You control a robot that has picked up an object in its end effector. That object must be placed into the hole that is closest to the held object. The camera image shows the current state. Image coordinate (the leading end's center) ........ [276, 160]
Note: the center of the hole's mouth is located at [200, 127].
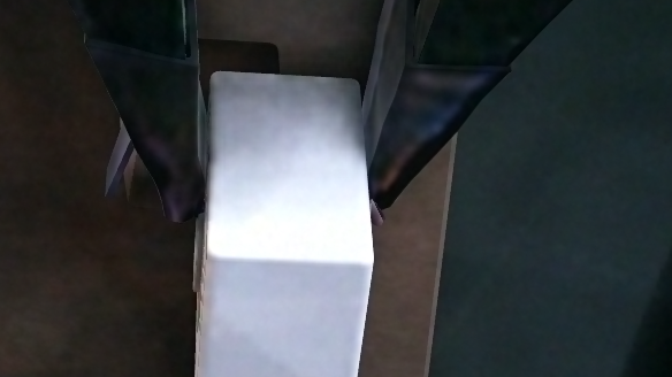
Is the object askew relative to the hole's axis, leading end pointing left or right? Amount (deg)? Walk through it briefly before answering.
Leading end at [276, 160]
30 mm back along its center line: [280, 310]
If it were straight, that would be at [263, 317]
The difference has a component of 16.2 px right
At about 8.22 px/mm, that's 16.2 / 8.22 = 2.0 mm
Its rear end leans asin(2.0 / 30) = 4° that way, so its leading end points left
Answer: 4° left
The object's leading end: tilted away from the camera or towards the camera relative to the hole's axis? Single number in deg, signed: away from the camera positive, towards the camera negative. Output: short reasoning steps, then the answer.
Leading end at [276, 160]
30 mm back along its center line: [280, 310]
If it were straight, that would be at [263, 317]
The difference has a component of 8.0 px towards the camera
At about 5.91 px/mm, that's 8.0 / 5.91 = 1.4 mm
Its rear end leans asin(1.4 / 30) = 3° that way, so its leading end points away from the camera
Answer: +3
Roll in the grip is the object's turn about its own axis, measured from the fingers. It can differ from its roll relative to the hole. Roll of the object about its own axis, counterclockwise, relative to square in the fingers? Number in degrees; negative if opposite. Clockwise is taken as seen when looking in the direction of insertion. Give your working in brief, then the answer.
Across its leading end, its midline runs from [204, 156] to [349, 164]
Square in the fingers, that would run from [204, 156] to [349, 165]
So it's rolled about 1° counterclockwise
Answer: +1
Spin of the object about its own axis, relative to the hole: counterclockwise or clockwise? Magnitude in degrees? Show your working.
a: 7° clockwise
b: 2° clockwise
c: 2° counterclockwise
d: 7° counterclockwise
Across its leading end, its midline runs from [204, 156] to [349, 164]
Matched to the hole, that would run from [204, 159] to [349, 162]
So it's rolled about 2° clockwise
Answer: b
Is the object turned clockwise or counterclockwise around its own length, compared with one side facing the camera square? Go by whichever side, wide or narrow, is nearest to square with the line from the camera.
Clockwise
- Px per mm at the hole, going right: 7.4
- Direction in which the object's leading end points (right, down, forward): [-0.01, -0.61, 0.79]
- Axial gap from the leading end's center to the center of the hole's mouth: 5.2 mm
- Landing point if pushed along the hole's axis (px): [279, 136]
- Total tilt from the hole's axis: 5°
